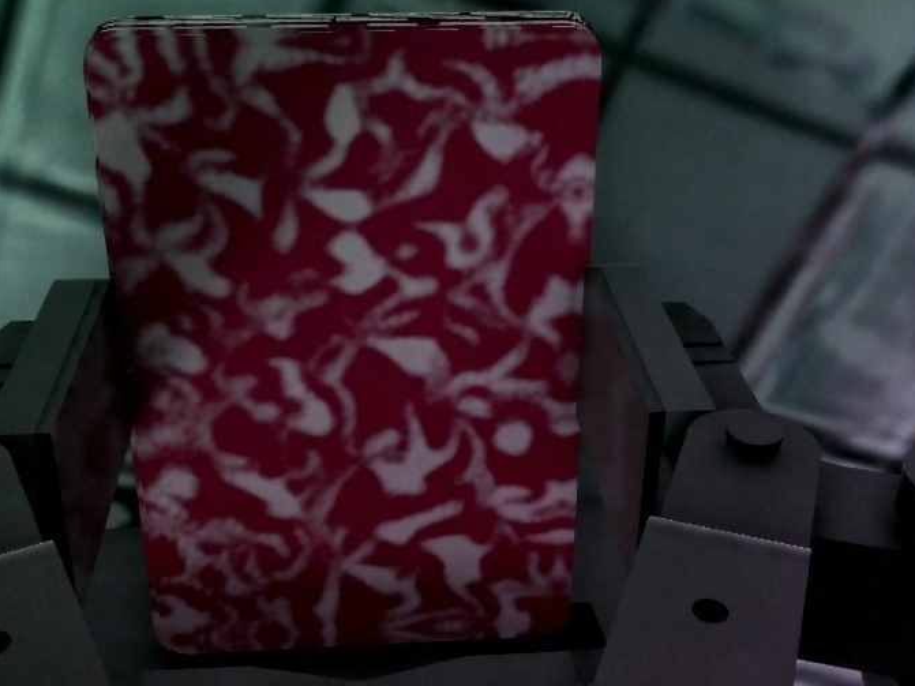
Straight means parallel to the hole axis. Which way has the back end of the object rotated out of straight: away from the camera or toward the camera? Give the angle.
Away from the camera, 4°
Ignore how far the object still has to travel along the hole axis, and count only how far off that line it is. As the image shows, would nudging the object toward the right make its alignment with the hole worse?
No
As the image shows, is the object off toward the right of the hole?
No
